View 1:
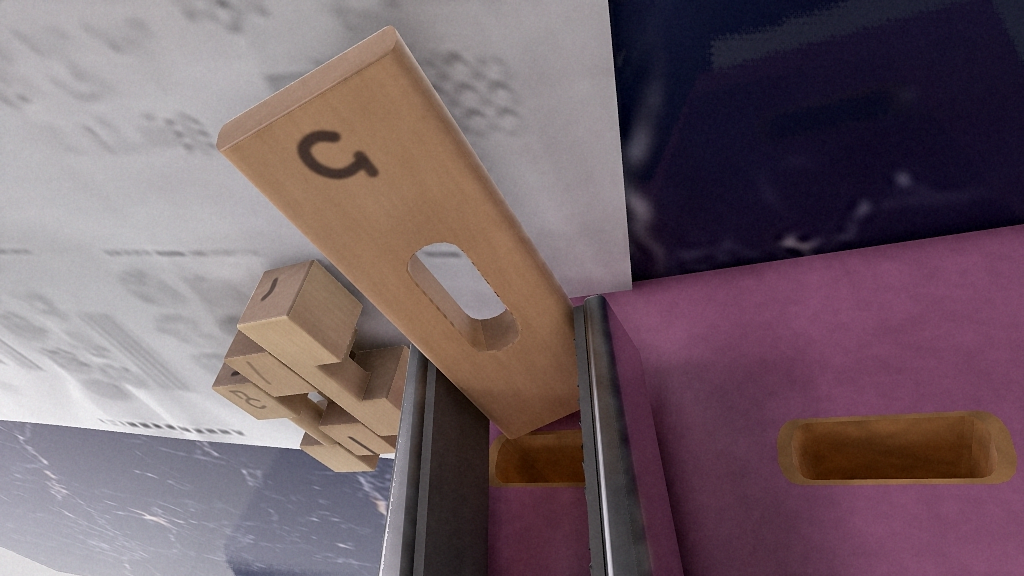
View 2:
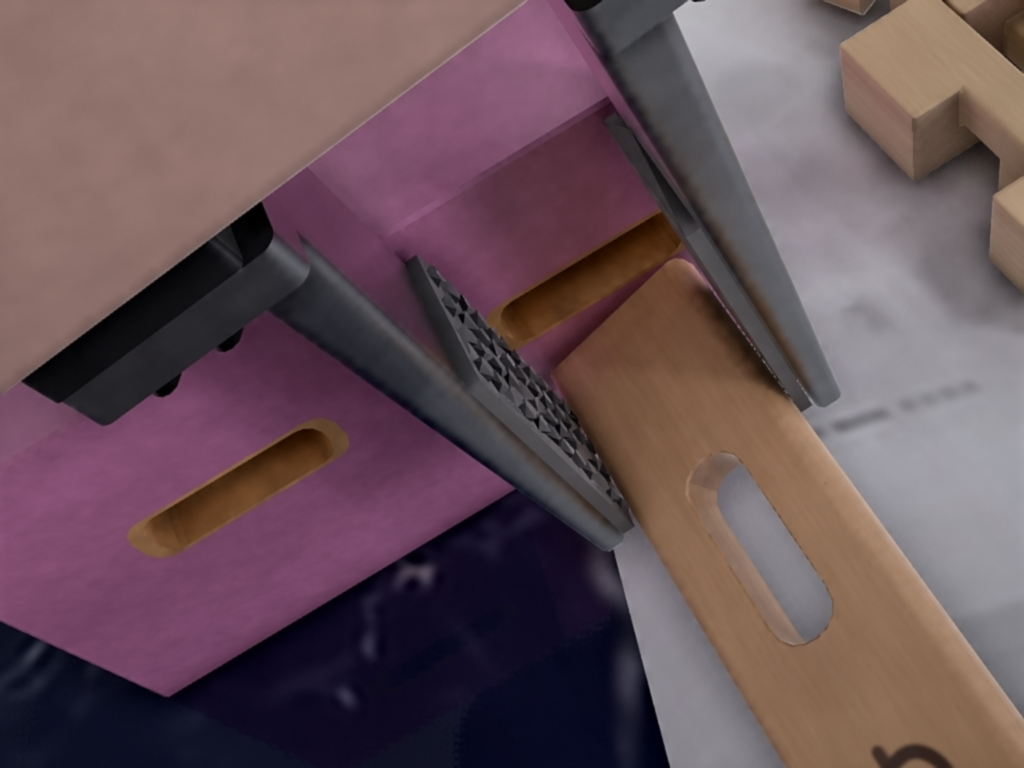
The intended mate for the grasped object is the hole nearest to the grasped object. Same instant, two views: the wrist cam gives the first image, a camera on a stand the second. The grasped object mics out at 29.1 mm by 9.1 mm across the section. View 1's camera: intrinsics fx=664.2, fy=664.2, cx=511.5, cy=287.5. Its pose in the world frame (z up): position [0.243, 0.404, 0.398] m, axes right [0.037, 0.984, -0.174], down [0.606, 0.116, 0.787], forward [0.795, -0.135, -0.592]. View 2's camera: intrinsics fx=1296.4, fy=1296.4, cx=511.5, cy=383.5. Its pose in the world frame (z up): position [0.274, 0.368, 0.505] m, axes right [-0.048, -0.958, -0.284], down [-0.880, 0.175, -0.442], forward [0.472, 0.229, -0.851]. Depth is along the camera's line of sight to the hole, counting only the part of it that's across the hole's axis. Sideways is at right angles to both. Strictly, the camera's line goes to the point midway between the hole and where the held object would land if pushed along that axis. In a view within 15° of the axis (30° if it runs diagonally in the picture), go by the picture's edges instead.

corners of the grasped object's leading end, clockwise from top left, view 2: (543, 376), (673, 253), (702, 270), (575, 388)
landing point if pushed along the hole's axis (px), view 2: (615, 314)
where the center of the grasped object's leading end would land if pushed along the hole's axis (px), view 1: (562, 406)
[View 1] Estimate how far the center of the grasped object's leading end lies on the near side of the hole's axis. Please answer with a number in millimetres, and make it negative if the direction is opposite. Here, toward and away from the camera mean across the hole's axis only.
-9.9
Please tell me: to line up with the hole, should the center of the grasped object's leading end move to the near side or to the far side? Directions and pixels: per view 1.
near side
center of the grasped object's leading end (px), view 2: (622, 323)
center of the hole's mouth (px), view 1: (559, 457)
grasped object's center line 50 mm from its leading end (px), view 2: (789, 576)
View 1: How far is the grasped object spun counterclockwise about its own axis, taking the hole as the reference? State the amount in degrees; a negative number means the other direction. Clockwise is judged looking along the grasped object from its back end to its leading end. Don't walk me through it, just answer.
23
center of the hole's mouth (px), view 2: (592, 277)
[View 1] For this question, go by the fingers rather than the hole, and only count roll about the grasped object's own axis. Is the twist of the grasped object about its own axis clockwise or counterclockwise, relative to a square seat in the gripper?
counterclockwise
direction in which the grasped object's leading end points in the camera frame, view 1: [0.43, 0.59, 0.69]
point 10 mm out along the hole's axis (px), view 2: (623, 324)
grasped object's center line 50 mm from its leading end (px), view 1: (451, 269)
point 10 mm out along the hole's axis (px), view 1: (540, 437)
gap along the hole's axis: 2.1 mm
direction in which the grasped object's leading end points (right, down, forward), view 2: [-0.42, -0.73, 0.54]
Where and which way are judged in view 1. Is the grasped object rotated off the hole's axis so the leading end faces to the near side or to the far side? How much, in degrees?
far side, 1°
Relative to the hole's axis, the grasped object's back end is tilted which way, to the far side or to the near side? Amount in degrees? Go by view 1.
near side, 1°
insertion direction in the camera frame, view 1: [0.43, 0.60, 0.67]
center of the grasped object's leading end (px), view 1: (559, 401)
